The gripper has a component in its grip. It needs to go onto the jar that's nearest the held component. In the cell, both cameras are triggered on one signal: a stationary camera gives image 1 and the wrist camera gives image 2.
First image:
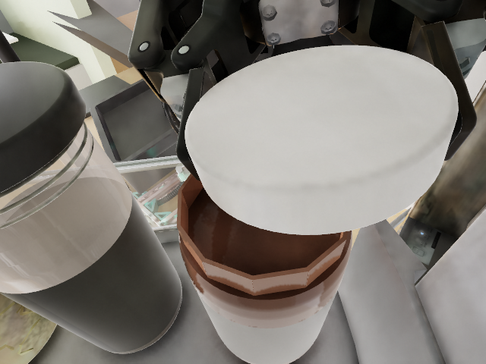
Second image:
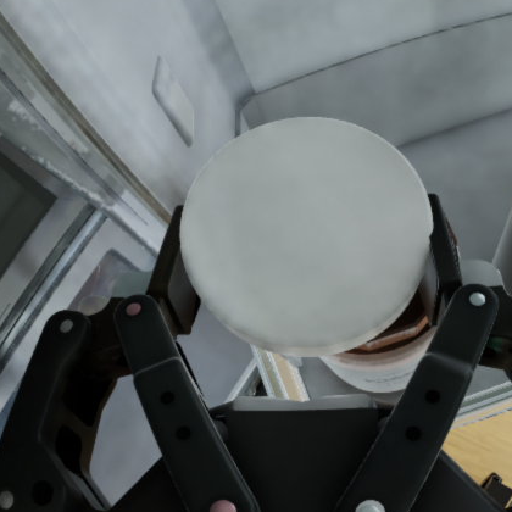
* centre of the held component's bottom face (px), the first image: [308, 140]
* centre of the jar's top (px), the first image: [261, 194]
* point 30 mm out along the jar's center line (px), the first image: [259, 131]
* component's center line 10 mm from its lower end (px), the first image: [305, 114]
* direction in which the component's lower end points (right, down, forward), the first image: [0.23, 0.70, 0.68]
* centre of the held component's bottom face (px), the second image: [307, 239]
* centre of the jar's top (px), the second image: [363, 250]
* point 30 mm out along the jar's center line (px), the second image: [352, 209]
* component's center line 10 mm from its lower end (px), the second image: [305, 225]
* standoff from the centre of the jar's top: 22.8 mm
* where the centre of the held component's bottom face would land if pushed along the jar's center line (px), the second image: [320, 266]
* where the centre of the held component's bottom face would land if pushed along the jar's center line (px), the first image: [302, 187]

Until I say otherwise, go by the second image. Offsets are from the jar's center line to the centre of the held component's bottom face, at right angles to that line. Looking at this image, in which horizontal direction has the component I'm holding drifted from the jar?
To the left.

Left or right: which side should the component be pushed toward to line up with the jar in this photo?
right

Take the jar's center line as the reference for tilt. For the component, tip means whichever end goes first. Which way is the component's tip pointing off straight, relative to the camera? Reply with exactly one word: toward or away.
away

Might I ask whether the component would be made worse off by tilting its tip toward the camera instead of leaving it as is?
No

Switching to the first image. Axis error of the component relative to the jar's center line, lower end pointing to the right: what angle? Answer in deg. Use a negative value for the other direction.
9

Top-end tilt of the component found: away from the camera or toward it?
The top end is tilted 2° away from the camera.

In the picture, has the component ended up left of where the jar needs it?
No

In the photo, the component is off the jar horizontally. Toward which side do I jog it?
The left side
